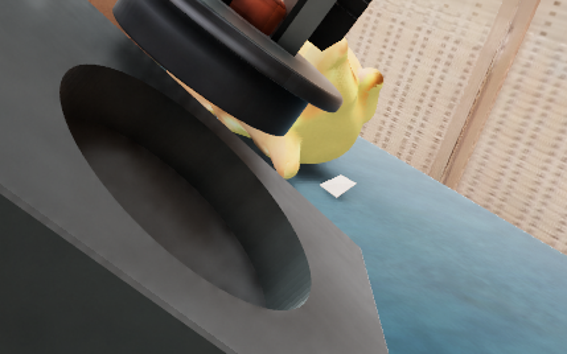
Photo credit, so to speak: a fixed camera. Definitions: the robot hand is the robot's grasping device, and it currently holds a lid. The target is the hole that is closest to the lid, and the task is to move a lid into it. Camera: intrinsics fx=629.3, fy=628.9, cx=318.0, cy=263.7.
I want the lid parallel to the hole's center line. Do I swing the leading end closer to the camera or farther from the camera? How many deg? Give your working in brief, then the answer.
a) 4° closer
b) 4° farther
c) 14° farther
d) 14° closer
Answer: If it were straight, the lid would be seen about 76° from end-on
It's seen about 80° from end-on
Its back end leans 80 - 76 = 4° farther from the camera, so its leading end points closer to the camera
Answer: b

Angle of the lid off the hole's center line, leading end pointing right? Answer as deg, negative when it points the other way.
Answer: 9

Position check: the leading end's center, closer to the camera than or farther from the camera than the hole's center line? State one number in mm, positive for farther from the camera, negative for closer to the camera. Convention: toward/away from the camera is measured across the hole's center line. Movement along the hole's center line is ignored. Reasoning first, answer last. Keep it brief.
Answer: Leading end at (204, 73), hole at (201, 184)
Gap along the axis ≈ 9.5 mm
Pushed straight in, it lands at (178, 100)
Its miss has a component of 43.8 px farther from the camera
Scale that way ≈ 1.41 px/mm
Offset = 43.8 / 1.41 = 31.1 mm
Answer: 31.1
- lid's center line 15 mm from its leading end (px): (239, 21)
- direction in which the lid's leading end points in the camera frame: [-0.61, 0.74, 0.30]
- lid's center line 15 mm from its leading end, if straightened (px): (246, 28)
